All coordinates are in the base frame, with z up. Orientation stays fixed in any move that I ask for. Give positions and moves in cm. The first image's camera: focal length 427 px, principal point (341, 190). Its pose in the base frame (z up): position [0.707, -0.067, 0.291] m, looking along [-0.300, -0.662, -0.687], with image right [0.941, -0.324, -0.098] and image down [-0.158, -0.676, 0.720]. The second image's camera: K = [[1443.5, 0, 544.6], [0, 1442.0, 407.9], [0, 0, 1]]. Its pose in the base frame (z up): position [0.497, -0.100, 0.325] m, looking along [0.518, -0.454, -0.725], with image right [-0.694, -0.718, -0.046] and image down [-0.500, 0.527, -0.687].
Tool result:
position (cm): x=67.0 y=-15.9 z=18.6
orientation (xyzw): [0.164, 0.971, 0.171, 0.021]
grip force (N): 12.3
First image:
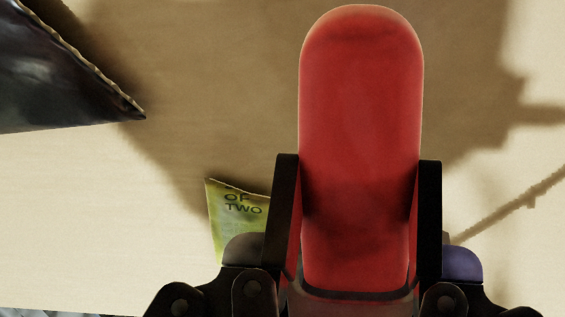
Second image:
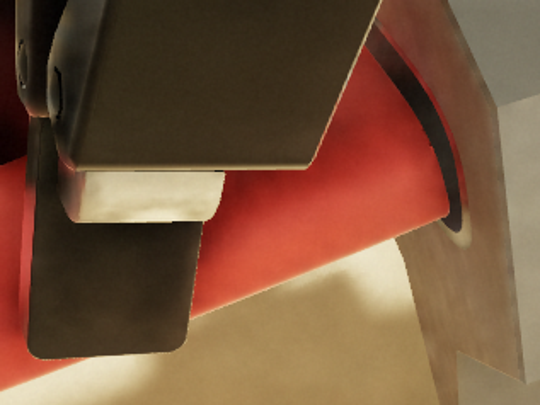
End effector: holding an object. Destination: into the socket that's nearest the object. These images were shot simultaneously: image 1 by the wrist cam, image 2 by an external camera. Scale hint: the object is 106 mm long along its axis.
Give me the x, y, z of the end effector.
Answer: x=67.0 y=-15.9 z=18.6

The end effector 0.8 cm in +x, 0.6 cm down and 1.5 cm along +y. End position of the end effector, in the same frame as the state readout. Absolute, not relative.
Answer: x=67.8 y=-14.4 z=18.0

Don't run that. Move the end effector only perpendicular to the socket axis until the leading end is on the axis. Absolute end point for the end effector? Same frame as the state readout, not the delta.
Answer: x=67.0 y=-15.9 z=18.6
